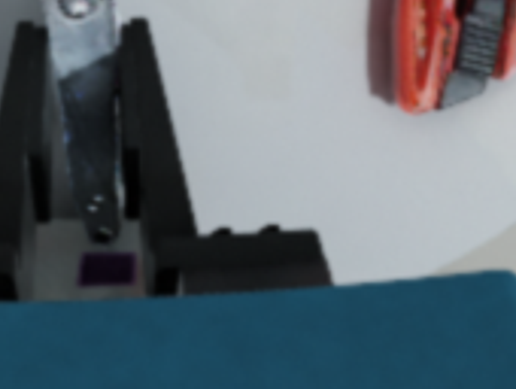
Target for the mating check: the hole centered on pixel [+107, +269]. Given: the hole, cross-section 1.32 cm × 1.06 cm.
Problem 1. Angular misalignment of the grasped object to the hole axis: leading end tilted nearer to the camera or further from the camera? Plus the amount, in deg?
nearer, 7°
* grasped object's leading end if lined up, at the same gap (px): (107, 267)
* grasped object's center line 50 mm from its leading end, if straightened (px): (85, 86)
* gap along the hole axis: 1 mm
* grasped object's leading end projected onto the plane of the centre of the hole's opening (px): (103, 243)
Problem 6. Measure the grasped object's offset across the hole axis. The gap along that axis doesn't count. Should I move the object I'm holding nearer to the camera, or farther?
I should move it nearer.
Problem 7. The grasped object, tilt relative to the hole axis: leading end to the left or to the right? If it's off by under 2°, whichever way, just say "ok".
ok
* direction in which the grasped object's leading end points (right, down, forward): [0.06, 0.87, 0.49]
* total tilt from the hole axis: 7°
